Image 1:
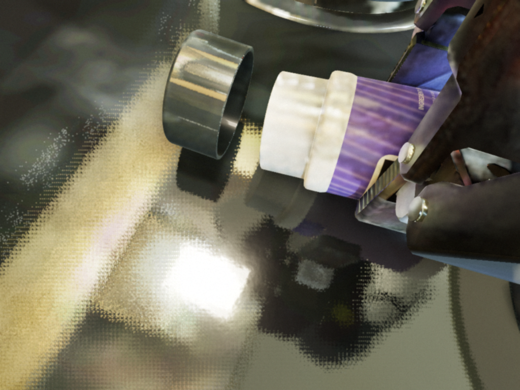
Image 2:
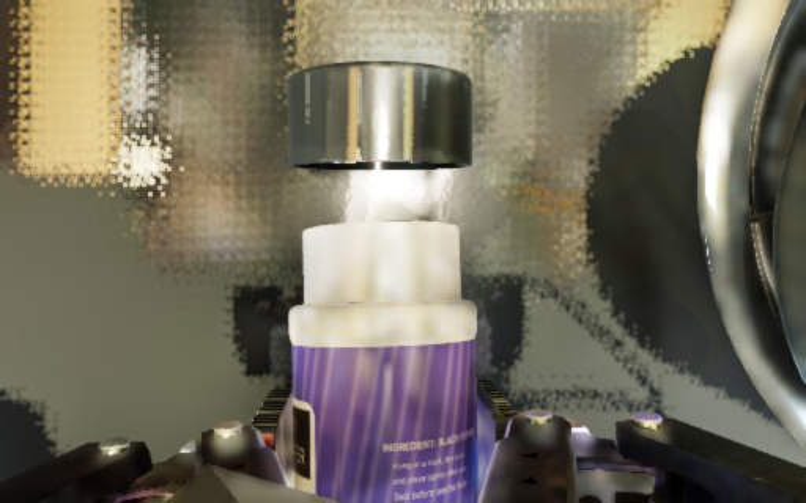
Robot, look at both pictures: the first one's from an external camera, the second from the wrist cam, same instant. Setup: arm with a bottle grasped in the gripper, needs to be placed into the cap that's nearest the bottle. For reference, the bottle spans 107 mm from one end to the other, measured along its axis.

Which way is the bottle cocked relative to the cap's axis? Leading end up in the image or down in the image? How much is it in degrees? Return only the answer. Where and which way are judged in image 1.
down, 7°
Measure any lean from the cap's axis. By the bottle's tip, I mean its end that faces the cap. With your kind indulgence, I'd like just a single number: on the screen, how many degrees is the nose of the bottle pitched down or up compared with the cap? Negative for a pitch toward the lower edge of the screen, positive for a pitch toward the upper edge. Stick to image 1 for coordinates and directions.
-7°
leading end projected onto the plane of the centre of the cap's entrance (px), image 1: (235, 108)
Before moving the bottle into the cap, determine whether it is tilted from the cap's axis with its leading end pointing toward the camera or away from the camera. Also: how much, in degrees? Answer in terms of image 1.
away, 7°
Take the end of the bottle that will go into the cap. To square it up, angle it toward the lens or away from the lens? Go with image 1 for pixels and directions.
Toward the lens
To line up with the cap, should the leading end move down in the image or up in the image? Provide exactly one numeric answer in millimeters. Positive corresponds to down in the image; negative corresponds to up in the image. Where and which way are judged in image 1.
-1.0
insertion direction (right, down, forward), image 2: [0.00, -1.00, -0.09]
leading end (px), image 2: (381, 230)
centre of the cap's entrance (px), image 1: (235, 106)
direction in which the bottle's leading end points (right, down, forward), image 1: [-0.96, -0.25, 0.14]
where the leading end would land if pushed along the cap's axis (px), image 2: (381, 166)
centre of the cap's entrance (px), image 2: (380, 166)
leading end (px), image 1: (272, 121)
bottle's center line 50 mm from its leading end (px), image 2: (385, 435)
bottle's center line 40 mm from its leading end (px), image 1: (373, 144)
